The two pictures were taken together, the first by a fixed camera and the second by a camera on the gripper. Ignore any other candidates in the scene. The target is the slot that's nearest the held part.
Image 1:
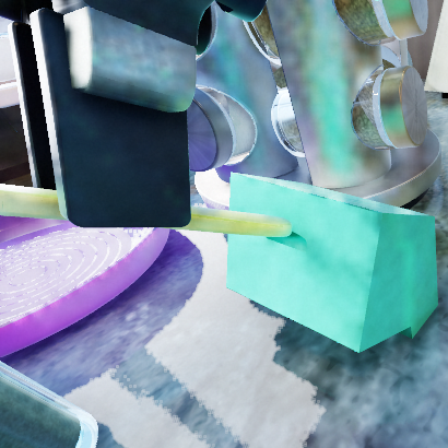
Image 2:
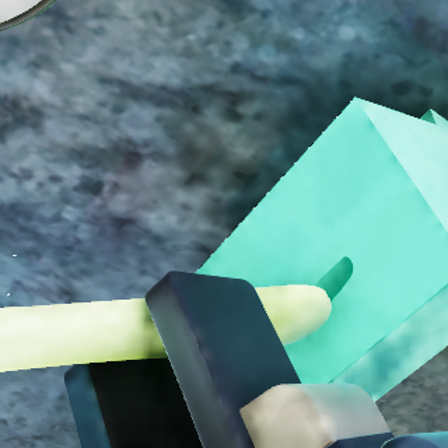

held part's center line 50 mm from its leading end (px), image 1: (110,209)
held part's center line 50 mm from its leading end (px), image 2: (151,334)

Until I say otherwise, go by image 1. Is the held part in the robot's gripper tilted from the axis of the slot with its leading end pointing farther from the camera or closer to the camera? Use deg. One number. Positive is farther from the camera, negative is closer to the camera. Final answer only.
-2

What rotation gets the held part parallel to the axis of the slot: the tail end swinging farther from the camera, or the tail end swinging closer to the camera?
closer
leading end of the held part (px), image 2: (317,318)
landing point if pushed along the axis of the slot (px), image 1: (291,225)
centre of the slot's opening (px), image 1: (285,236)
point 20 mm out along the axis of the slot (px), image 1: (236,238)
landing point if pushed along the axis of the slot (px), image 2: (324,317)
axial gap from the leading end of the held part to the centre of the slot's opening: 2.9 mm

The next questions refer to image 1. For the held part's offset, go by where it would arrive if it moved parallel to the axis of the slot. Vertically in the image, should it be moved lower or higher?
Lower

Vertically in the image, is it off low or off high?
High
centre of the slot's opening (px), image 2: (322,293)
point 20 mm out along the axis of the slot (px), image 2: (264,293)
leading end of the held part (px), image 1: (285,225)

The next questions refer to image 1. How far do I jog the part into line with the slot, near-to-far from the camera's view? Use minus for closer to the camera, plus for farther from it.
+4.0 mm

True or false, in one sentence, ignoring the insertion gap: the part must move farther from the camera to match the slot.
True, it must move farther from the camera.
